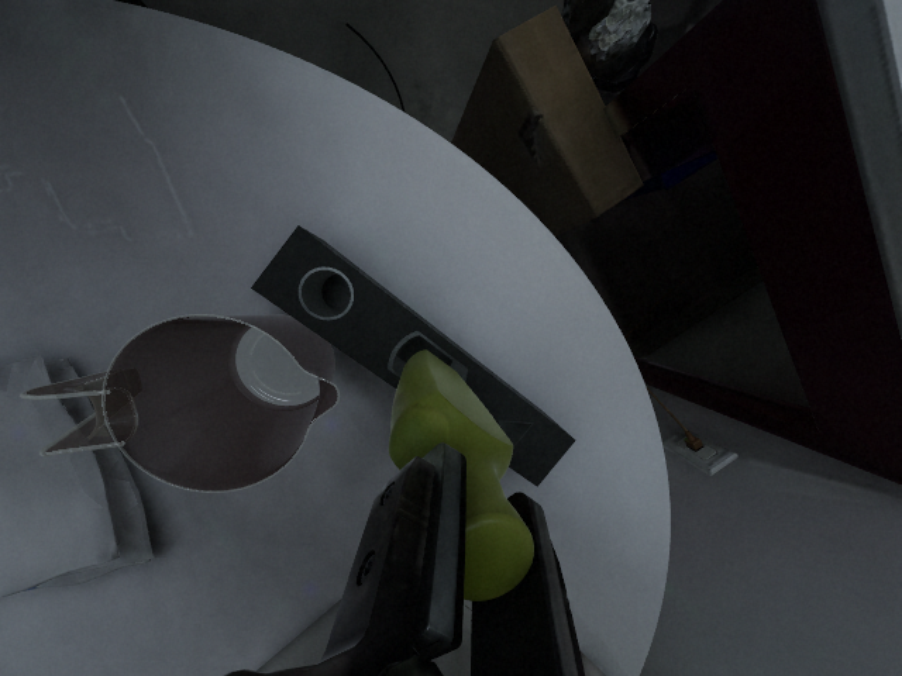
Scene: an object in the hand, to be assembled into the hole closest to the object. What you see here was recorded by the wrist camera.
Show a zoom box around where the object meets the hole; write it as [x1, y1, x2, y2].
[360, 280, 670, 590]
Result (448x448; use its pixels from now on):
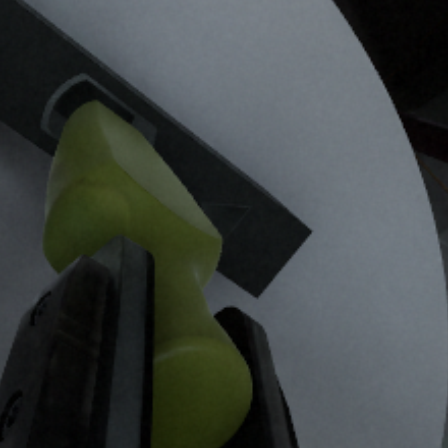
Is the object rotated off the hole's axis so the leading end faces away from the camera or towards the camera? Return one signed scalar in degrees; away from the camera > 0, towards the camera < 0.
-2.6
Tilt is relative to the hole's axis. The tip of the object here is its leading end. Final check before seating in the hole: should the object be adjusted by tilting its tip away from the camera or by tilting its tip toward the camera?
It should be adjusted by tilting its tip 2.6° away from the camera.
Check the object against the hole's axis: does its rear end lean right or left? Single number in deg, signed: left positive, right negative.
-0.3
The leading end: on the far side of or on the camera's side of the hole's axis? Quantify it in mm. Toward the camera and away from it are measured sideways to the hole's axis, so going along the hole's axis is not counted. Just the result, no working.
far side, 4 mm
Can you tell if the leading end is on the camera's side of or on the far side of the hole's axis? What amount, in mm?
far side, 4 mm
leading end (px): (102, 137)
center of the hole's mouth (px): (100, 128)
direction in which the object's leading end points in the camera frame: [-0.17, -0.20, 0.96]
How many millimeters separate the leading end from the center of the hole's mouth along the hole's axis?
Unclear at this size: about 0 to 15 mm. A closer look would settle it.
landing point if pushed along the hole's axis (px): (102, 136)
